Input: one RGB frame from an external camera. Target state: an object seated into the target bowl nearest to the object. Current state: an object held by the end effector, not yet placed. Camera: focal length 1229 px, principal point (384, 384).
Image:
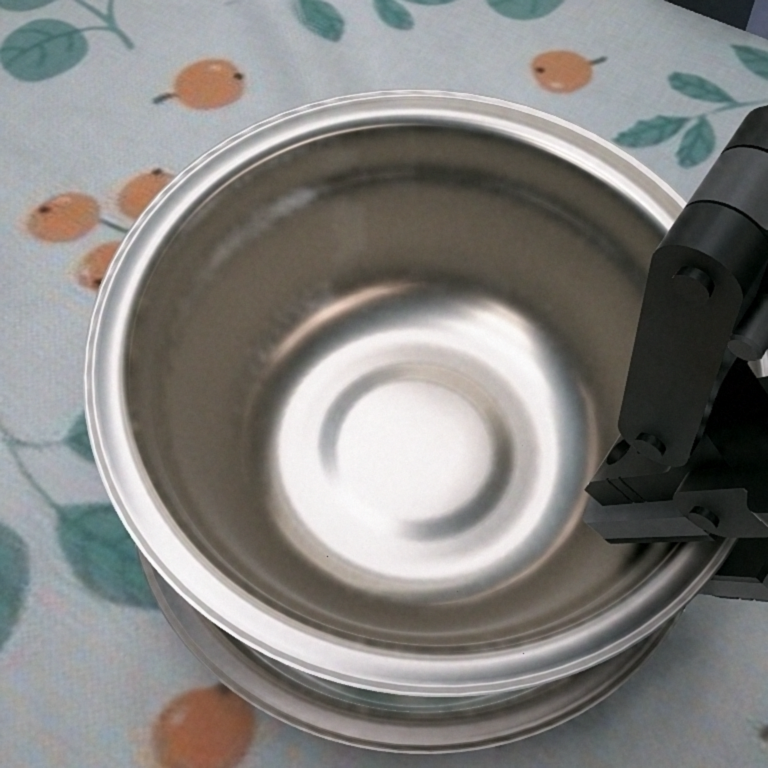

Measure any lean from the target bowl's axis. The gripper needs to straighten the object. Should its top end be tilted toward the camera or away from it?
away
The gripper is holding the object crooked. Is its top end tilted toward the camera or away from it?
toward
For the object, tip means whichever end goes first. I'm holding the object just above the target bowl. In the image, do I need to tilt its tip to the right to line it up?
Yes
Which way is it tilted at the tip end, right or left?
left
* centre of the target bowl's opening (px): (419, 467)
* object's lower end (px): (416, 449)
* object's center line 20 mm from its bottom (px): (422, 409)
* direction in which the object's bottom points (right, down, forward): [-0.05, 0.47, 0.88]
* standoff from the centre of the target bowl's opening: 8.0 mm
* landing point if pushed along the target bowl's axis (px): (415, 467)
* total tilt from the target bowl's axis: 6.4°
